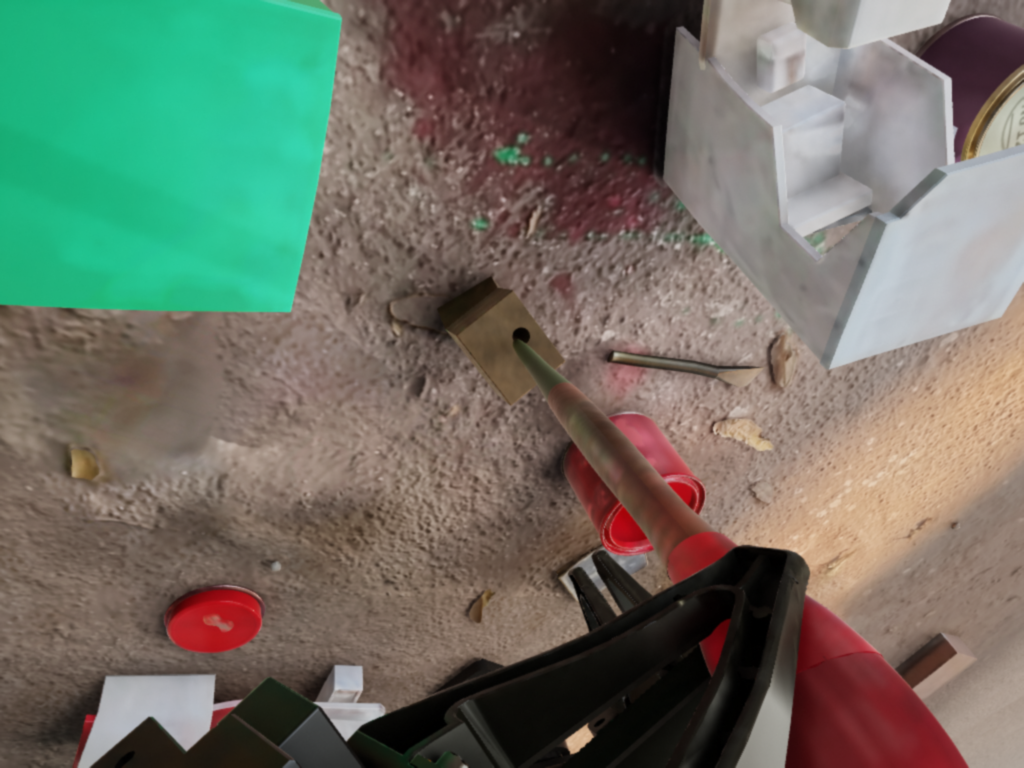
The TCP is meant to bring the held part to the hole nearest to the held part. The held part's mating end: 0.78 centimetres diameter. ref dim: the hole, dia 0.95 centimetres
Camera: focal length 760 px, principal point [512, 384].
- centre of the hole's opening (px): [521, 336]
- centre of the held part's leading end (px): [516, 342]
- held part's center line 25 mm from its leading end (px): [524, 351]
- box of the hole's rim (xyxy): [512, 327, 530, 345]
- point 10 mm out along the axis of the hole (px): [525, 338]
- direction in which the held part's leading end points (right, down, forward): [-0.15, -0.24, 0.96]
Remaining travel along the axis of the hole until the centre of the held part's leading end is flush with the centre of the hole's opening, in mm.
Hard to tell when looking along the axis: roughly 0 to 30 mm. A look from the side would settle it.
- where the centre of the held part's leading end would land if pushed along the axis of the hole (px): [513, 341]
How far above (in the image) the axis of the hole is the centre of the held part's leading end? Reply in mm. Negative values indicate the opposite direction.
-2.5
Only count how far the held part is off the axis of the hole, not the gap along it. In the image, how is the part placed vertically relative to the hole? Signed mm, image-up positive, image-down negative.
-2.5 mm
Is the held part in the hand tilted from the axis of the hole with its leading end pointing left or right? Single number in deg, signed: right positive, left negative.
+4.3
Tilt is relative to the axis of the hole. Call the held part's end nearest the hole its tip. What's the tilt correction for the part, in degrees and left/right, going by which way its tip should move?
4.3° left
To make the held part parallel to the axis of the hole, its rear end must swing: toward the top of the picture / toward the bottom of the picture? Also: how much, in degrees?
4.6 deg up
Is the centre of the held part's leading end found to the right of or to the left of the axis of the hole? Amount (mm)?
4.2 mm left
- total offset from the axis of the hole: 4.9 mm
